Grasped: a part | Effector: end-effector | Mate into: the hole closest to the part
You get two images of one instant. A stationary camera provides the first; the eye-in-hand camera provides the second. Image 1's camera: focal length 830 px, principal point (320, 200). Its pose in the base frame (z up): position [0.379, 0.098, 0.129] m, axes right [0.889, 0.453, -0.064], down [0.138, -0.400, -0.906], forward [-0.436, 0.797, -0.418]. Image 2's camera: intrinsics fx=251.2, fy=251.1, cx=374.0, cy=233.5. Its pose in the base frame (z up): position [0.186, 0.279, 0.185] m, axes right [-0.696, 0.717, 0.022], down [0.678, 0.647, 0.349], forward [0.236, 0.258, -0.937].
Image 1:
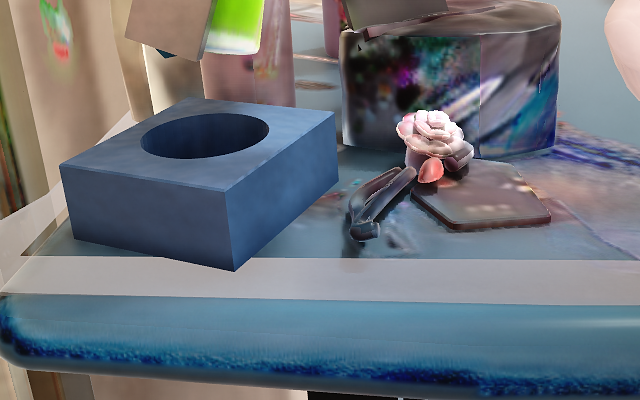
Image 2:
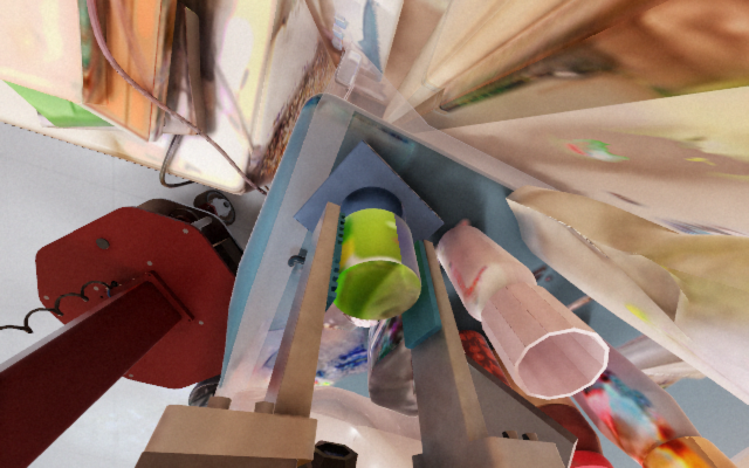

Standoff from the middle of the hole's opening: 31.9 mm

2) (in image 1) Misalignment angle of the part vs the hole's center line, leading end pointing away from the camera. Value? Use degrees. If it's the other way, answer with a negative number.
-5

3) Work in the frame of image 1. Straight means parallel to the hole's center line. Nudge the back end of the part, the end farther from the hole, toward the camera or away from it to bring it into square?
Toward the camera
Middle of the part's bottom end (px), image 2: (371, 242)

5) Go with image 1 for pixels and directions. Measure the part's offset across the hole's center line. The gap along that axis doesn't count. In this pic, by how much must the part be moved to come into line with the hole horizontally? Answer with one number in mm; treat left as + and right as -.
+1.0 mm

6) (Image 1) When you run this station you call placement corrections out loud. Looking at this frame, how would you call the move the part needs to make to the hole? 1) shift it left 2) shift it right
1
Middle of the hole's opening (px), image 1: (205, 134)
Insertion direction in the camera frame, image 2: [-0.02, -0.35, 0.94]
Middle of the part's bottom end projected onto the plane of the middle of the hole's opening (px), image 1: (208, 134)
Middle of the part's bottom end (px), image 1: (196, 41)
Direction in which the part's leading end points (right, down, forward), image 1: [-0.19, 0.94, 0.30]
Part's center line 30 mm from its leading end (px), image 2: (375, 286)
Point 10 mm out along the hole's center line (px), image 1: (201, 106)
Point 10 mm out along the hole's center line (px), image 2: (371, 226)

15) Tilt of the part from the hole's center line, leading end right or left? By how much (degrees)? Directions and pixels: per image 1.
Left, 15 degrees

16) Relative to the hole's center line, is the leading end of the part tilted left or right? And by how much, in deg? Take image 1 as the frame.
Left, 15 degrees
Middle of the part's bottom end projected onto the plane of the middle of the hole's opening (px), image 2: (371, 222)
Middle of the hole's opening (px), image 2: (371, 221)
